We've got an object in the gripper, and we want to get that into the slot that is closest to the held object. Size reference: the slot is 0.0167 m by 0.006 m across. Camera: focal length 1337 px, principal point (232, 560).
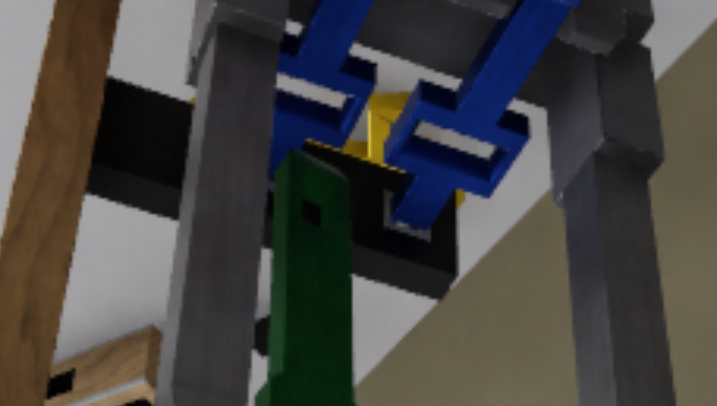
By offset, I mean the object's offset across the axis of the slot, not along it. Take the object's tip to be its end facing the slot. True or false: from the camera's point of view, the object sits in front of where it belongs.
True
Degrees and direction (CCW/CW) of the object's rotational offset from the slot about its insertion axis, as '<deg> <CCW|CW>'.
10 CW
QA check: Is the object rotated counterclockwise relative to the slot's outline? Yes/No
No
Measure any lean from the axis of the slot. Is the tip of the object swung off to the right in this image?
No.
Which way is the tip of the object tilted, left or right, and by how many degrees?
Left, 2 degrees
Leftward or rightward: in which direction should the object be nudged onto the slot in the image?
Leftward
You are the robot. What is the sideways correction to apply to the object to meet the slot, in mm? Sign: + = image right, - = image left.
-2.6 mm
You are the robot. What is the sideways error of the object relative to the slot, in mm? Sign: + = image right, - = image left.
+2.6 mm
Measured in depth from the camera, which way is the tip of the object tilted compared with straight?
Away from the camera
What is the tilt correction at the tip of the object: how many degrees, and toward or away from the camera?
6° toward the camera
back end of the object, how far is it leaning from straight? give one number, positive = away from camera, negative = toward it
-6°
